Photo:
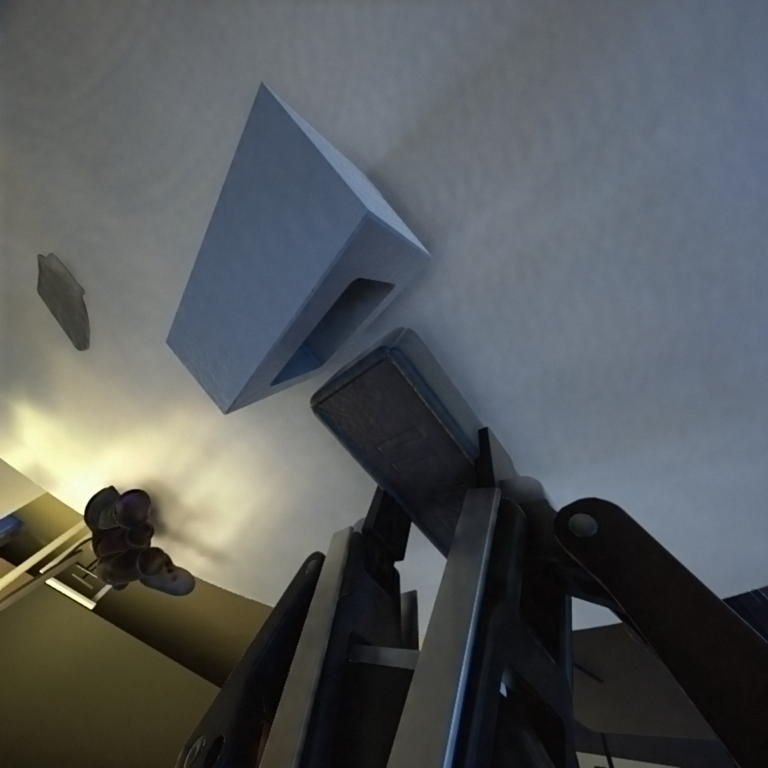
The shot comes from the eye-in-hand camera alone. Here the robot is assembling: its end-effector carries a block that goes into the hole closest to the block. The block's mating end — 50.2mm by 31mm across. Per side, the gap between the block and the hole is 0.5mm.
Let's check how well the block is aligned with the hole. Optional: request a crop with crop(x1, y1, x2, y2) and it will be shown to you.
crop(120, 170, 500, 550)
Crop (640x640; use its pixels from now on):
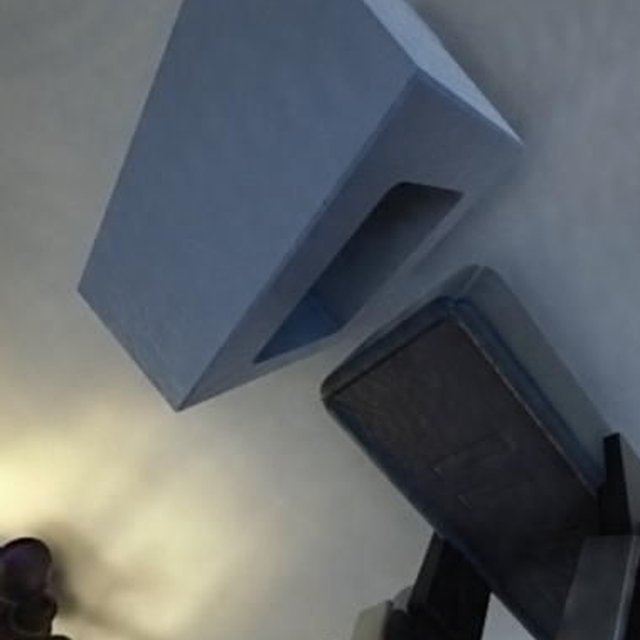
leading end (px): (394, 320)
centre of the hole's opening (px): (359, 278)
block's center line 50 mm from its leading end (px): (509, 461)
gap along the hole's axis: 9 mm
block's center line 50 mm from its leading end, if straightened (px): (521, 475)
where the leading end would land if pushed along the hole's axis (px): (371, 292)
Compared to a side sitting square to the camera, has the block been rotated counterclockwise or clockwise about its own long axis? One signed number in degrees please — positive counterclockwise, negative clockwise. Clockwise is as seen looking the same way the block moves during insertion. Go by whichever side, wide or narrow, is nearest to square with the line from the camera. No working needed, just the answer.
32
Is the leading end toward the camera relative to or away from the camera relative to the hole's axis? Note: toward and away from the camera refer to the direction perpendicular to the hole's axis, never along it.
away
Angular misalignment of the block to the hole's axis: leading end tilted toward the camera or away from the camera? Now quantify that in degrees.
toward, 13 degrees
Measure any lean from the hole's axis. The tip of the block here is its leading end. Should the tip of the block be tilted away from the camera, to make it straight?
Yes
